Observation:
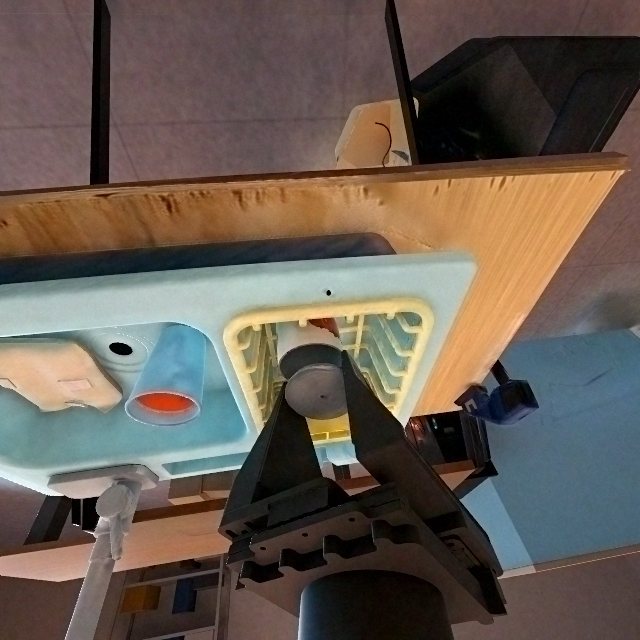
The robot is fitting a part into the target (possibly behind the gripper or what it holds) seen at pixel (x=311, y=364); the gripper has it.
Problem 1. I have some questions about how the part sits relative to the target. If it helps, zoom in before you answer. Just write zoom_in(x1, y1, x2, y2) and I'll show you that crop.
zoom_in(230, 320, 380, 470)
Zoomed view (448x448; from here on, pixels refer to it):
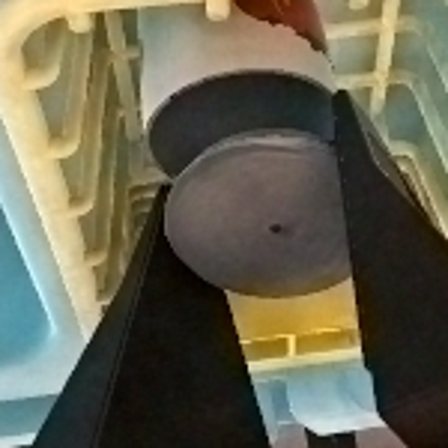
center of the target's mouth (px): [244, 133]
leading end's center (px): [275, 201]
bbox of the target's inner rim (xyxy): [149, 70, 338, 186]
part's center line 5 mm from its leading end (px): [275, 218]
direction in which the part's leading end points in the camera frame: [0.00, -0.53, 0.85]
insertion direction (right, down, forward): [-0.14, -0.70, 0.71]
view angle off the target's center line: 53.6°
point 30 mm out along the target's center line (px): [262, 256]
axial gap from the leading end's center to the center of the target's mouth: 14.5 mm
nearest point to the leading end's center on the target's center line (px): [252, 189]
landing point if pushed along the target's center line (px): [266, 145]
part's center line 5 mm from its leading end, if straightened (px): [278, 221]
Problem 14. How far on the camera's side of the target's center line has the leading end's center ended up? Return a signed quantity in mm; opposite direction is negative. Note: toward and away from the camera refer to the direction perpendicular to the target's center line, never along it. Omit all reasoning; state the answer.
-6.0
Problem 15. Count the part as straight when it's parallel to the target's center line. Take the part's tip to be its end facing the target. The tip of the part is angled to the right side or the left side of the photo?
It is angled to the right side.
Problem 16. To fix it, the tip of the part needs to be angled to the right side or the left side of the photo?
It needs to be angled to the left side.
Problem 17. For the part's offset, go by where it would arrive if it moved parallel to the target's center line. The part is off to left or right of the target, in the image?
Right
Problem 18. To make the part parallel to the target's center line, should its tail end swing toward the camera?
no
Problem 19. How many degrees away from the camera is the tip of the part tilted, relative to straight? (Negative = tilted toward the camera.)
13.0°
